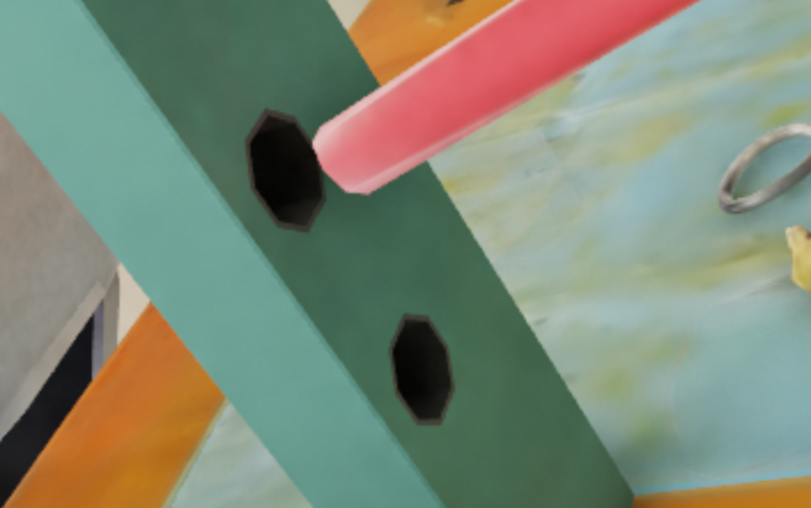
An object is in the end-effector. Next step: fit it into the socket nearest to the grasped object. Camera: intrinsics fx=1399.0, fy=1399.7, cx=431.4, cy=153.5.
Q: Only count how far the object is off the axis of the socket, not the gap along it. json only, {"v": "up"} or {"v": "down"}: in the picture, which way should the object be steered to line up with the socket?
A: {"v": "up"}
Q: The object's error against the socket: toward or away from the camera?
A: Toward
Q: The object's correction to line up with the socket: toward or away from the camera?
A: Away
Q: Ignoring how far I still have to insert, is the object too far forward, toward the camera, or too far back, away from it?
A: It's too far forward.
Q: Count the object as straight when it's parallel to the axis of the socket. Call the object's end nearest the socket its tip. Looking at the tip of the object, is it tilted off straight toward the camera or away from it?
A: Away
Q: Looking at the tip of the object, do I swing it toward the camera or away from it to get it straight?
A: Toward
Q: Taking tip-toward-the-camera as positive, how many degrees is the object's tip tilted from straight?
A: -7 degrees
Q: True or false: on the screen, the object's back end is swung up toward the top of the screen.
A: True
